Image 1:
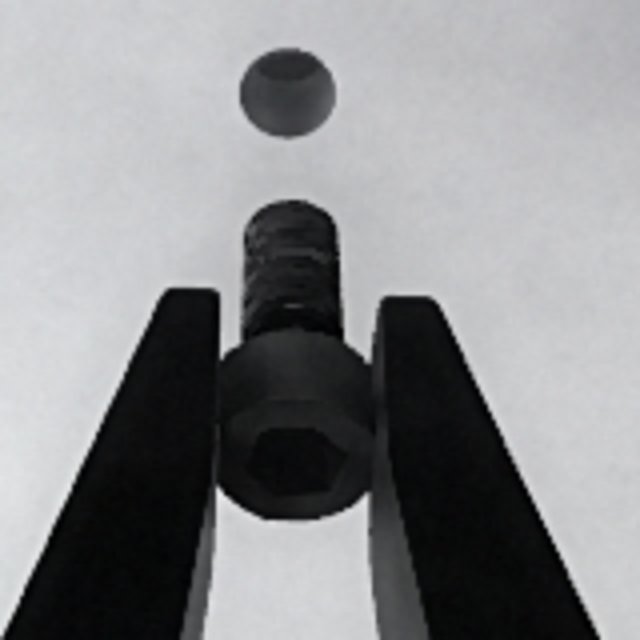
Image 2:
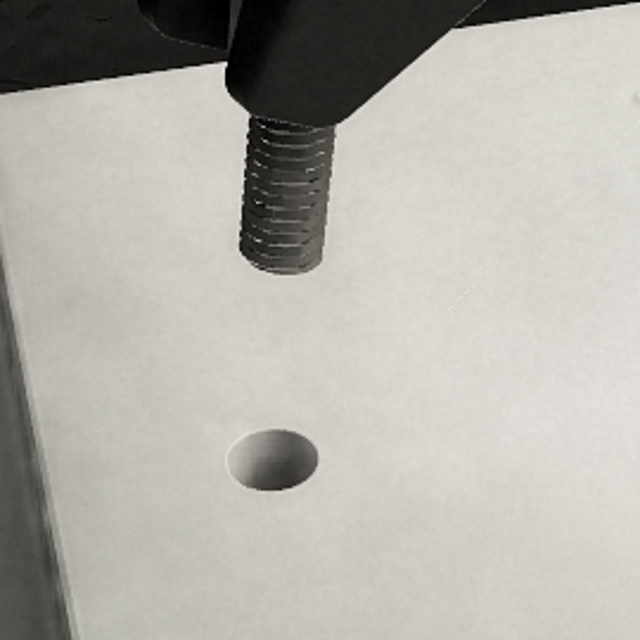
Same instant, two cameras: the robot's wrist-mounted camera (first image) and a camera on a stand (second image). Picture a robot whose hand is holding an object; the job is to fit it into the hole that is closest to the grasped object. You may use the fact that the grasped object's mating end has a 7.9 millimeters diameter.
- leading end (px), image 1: (290, 234)
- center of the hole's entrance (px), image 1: (288, 94)
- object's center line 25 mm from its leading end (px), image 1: (294, 433)
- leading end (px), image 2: (280, 253)
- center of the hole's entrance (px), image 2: (272, 458)
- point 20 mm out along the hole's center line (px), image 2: (262, 302)
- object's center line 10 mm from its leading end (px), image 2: (289, 160)
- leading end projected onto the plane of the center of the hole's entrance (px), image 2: (291, 449)
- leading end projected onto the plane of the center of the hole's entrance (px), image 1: (288, 116)
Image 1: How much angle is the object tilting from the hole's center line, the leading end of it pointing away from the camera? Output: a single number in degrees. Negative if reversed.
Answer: -8
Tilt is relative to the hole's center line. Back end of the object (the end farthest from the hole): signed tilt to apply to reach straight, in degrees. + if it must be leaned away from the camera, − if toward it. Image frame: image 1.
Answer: -8°
